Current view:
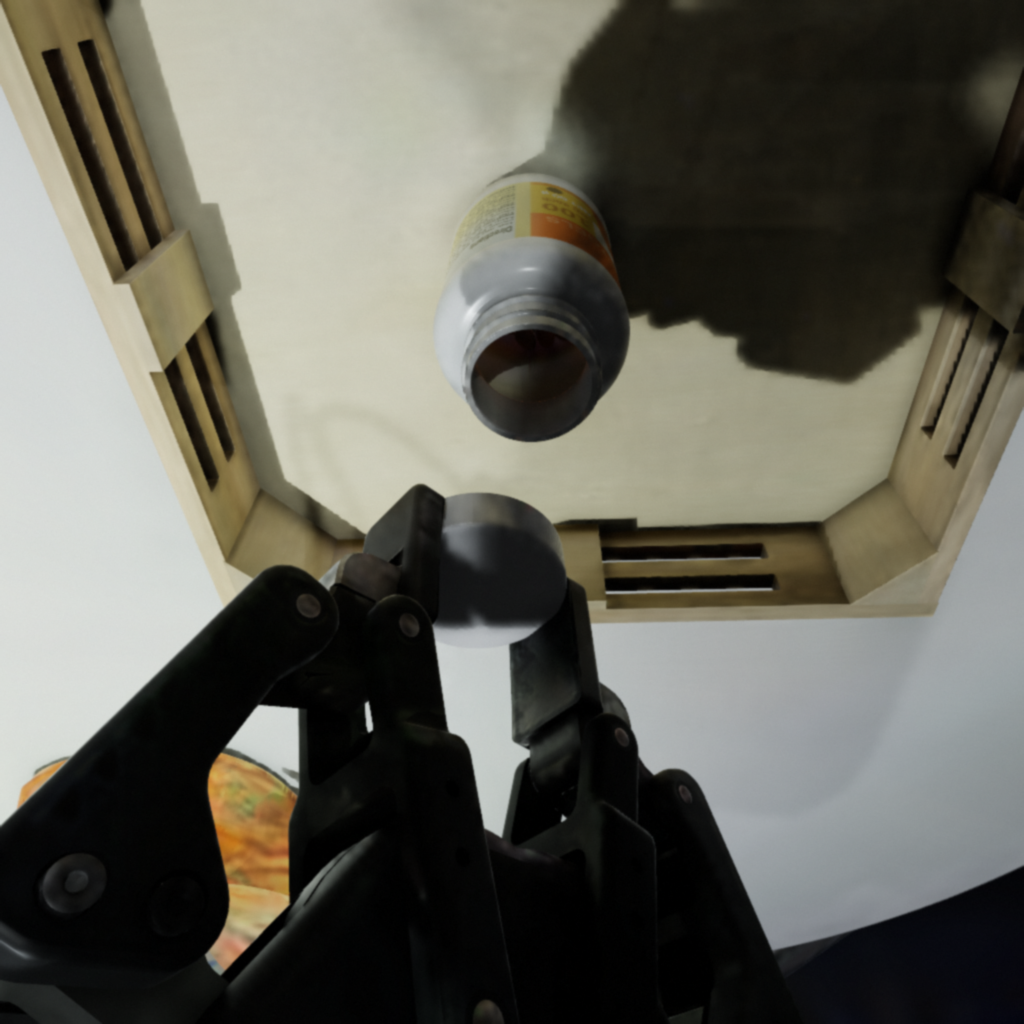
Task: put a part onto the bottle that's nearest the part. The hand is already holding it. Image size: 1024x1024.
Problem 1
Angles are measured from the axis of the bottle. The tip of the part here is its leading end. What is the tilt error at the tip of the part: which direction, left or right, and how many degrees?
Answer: Left, 4°

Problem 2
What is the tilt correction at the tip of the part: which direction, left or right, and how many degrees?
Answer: Right, 4°

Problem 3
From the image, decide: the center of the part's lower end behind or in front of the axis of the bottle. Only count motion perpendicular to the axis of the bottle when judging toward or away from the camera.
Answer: behind

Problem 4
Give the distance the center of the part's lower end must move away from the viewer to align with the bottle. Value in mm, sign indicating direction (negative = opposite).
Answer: -25.7

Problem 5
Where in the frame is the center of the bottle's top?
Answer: (531, 386)

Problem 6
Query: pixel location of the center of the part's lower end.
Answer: (478, 559)

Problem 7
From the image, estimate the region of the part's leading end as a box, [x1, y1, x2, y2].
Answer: [393, 492, 563, 616]

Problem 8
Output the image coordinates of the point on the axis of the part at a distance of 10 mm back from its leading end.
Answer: (479, 588)

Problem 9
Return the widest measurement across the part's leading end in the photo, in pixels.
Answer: 169 px

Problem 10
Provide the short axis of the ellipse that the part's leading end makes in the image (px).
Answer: 124 px

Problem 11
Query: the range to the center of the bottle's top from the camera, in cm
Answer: 19.4 cm

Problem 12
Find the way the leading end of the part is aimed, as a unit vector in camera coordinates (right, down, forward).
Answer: [-0.05, -0.63, 0.78]

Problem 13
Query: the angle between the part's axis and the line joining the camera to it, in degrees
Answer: 43 degrees

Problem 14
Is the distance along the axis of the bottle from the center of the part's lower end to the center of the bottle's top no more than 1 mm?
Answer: no

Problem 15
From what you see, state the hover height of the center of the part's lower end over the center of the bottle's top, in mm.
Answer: 39.0 mm

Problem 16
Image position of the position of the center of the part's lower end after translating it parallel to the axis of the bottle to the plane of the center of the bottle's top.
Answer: (486, 465)

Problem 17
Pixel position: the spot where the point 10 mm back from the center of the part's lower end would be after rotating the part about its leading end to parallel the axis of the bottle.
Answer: (476, 588)
